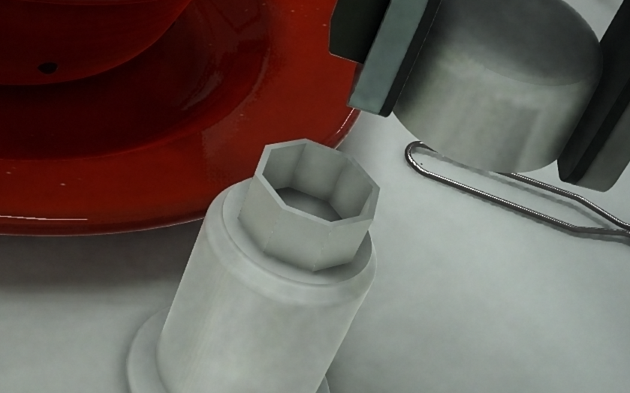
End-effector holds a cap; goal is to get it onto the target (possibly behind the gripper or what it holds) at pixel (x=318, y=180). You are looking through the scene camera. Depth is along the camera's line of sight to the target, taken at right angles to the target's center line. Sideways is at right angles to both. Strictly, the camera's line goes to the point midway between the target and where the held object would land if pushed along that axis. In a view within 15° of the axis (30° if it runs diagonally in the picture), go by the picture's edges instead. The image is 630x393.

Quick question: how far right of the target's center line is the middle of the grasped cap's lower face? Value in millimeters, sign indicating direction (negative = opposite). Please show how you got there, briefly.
Lower end at (475, 102), target at (318, 180)
Gap along the axis ≈ 34.0 mm
Pushed straight on, it lands at (398, 244)
Its miss has a component of 99.7 px right
Scale that way ≈ 5.24 px/mm
Offset = 99.7 / 5.24 = 19.0 mm
=> 19.0
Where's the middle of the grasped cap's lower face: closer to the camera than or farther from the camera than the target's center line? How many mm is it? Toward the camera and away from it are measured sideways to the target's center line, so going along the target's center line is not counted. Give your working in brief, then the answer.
Lower end at (475, 102), target at (318, 180)
Gap along the axis ≈ 34.0 mm
Pushed straight on, it lands at (398, 244)
Its miss has a component of 24.0 px closer to the camera
Scale that way ≈ 3.12 px/mm
Offset = 24.0 / 3.12 = 7.7 mm
=> Closer, 7.7 mm
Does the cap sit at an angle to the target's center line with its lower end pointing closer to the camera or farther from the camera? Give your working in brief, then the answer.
If it were straight, the cap would be seen about 61° from end-on
It's seen about 54° from end-on
Its tail end leans 61 - 54 = 7° closer to the camera, so its lower end points farther from the camera
=> Farther
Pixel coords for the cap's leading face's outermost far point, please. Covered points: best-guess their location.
(497, 51)
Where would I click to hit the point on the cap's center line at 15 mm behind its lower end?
(514, 32)
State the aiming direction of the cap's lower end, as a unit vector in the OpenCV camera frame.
[-0.16, 0.64, 0.75]
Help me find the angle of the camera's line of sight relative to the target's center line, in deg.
54°
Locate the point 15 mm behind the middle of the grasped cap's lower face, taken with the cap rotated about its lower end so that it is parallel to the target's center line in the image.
(517, 26)
